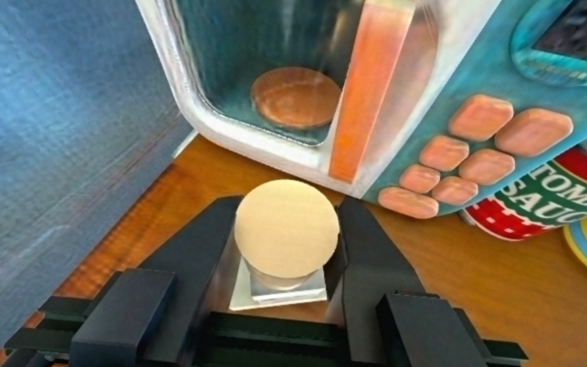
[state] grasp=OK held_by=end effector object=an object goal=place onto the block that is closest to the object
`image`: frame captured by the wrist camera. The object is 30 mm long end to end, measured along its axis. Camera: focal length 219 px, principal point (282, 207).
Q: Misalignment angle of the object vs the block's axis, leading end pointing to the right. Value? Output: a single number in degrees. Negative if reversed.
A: -1
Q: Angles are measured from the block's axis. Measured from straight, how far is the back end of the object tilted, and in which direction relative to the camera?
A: 2°, toward the camera
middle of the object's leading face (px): (281, 251)
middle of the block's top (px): (285, 256)
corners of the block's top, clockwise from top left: (247, 227), (314, 222), (327, 288), (250, 297)
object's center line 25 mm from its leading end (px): (285, 229)
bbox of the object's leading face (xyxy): [244, 217, 317, 290]
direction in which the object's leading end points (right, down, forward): [-0.06, 0.44, 0.90]
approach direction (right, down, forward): [-0.05, 0.48, 0.88]
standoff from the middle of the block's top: 7.3 mm
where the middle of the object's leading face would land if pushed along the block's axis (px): (280, 256)
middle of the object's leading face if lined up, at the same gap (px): (286, 251)
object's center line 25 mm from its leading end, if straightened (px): (285, 226)
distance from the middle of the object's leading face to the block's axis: 2.1 mm
